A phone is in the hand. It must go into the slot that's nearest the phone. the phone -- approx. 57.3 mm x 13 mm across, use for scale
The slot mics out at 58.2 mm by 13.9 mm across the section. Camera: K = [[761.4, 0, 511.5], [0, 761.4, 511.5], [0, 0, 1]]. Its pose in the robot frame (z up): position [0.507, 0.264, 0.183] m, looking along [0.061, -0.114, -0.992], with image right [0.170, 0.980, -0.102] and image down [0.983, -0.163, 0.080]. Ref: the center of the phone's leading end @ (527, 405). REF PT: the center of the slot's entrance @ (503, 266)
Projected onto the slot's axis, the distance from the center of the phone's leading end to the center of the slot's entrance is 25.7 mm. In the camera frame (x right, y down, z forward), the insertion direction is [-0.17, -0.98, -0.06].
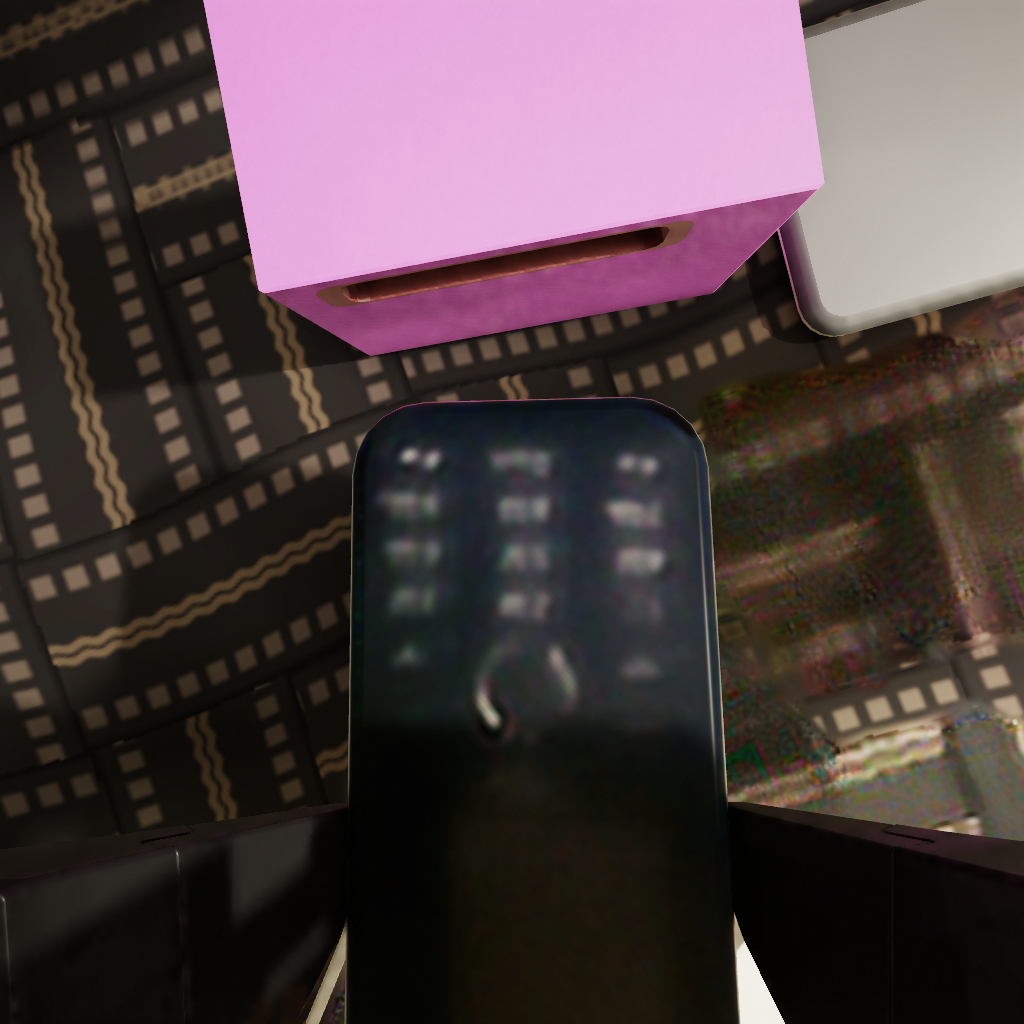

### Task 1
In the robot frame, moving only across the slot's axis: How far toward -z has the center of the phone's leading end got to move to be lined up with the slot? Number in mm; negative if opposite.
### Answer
10

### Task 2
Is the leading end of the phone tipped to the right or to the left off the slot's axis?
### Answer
right

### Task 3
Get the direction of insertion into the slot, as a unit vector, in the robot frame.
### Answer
[-1.00, 0.00, 0.00]

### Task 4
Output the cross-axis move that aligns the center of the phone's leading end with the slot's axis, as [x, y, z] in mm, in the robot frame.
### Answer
[0.0, -0.7, -9.6]

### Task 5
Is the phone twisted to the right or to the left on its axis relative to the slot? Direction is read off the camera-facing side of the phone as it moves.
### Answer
right

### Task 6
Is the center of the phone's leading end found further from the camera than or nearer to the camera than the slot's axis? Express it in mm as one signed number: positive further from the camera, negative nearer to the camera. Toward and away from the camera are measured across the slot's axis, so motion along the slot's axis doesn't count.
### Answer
-10

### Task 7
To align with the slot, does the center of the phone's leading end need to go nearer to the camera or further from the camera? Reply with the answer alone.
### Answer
further

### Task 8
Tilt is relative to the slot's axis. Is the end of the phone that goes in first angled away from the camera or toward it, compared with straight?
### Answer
away

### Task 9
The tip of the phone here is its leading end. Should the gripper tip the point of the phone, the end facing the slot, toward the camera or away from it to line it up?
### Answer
Toward the camera

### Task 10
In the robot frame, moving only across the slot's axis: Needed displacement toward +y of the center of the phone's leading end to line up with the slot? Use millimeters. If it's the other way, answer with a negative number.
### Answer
-1

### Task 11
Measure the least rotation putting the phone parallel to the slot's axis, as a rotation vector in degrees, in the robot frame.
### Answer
[0, 13, 7]
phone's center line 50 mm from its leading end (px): (534, 712)
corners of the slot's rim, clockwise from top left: (334, 287), (673, 223), (660, 246), (354, 304)
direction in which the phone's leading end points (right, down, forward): [-0.02, -0.99, 0.15]
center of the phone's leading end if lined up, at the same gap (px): (528, 409)
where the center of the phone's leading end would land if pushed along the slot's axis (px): (501, 251)
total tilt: 15.0°
